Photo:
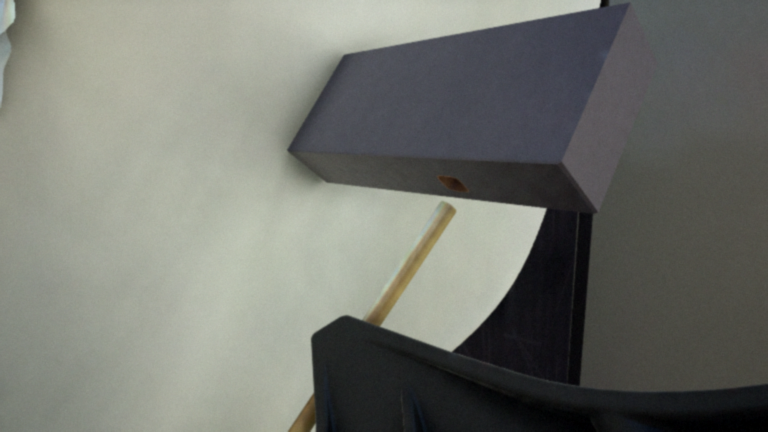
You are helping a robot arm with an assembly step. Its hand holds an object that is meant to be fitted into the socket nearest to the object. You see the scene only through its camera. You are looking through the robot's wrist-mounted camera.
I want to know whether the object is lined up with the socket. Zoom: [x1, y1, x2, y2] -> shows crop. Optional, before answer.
[390, 150, 520, 280]
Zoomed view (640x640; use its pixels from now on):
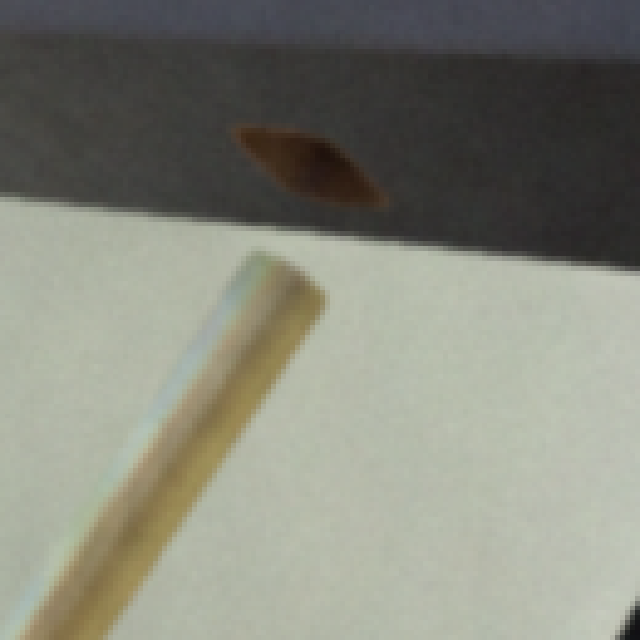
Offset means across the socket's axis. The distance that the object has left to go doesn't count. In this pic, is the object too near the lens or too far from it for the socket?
Too far
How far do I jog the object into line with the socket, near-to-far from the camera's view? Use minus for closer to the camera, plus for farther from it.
-2 mm
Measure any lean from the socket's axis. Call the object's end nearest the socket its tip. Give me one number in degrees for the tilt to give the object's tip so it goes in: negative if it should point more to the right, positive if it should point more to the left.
+7°
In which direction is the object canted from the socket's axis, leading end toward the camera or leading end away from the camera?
Toward
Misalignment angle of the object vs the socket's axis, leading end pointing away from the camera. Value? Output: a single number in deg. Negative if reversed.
-5
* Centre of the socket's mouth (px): (310, 167)
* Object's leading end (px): (291, 275)
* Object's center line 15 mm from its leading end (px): (144, 495)
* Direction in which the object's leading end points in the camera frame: [0.56, -0.81, 0.16]
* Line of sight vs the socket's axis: 69°
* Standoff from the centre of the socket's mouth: 6 mm
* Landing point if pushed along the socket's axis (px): (331, 191)
